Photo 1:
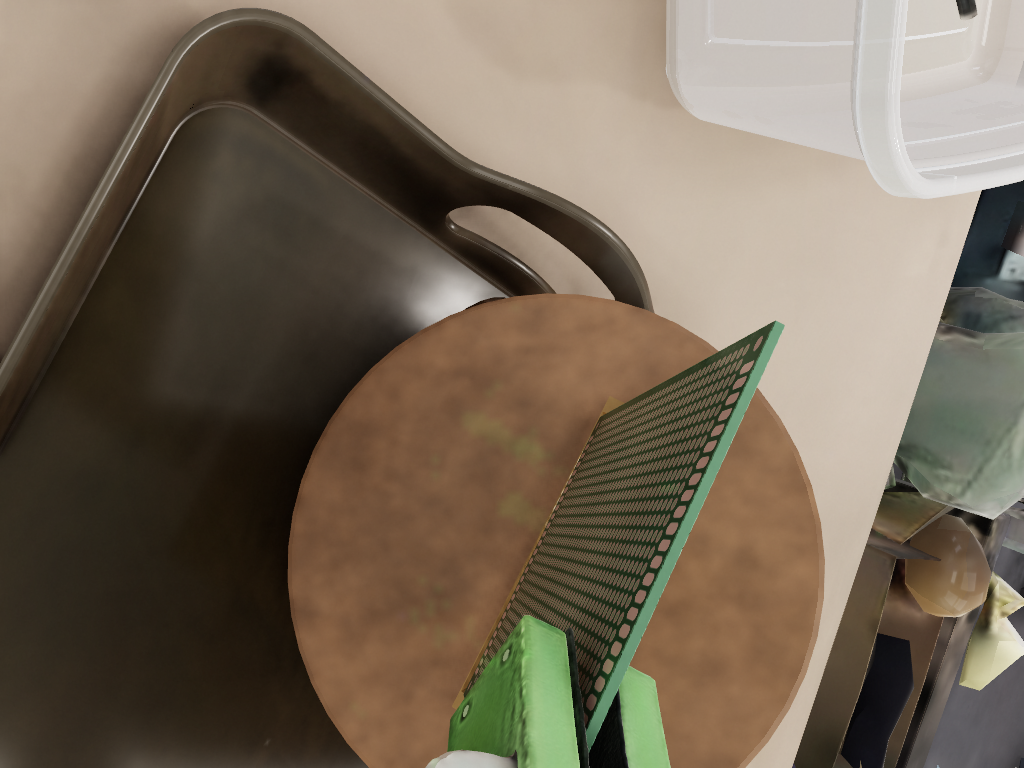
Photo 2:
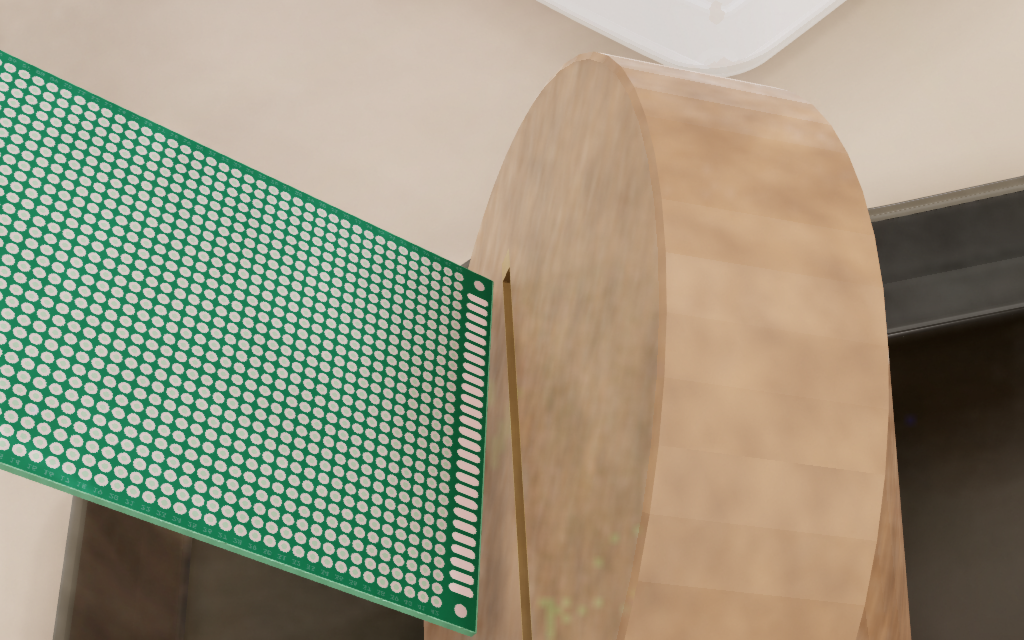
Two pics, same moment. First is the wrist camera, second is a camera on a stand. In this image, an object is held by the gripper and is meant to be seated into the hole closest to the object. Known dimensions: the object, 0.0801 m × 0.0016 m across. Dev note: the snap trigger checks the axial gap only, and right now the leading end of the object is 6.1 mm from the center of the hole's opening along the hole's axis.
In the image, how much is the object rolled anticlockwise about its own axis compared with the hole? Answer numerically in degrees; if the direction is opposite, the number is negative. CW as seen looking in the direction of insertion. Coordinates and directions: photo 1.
1
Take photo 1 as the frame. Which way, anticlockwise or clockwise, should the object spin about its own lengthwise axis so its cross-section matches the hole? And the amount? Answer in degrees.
Clockwise, 1 deg
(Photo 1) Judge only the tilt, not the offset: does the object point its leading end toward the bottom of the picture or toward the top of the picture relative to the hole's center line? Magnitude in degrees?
Up, 3 deg
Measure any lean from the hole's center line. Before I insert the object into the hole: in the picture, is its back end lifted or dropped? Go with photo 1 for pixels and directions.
Dropped
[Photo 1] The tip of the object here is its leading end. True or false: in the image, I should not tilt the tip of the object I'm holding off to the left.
True
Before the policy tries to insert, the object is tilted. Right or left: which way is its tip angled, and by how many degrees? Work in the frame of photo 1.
Left, 17 degrees
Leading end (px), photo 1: (536, 552)
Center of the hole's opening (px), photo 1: (540, 553)
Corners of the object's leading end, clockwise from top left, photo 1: (599, 416), (605, 419), (468, 697), (463, 694)
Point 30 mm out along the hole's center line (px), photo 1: (520, 550)
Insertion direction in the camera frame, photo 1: [0.19, 0.20, 0.96]
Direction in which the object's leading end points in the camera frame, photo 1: [-0.11, 0.15, 0.98]
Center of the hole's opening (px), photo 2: (516, 445)
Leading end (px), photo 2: (484, 442)
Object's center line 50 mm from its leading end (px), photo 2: (236, 338)
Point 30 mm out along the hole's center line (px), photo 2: (355, 424)
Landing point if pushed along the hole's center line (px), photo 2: (515, 446)
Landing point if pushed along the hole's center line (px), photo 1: (540, 553)
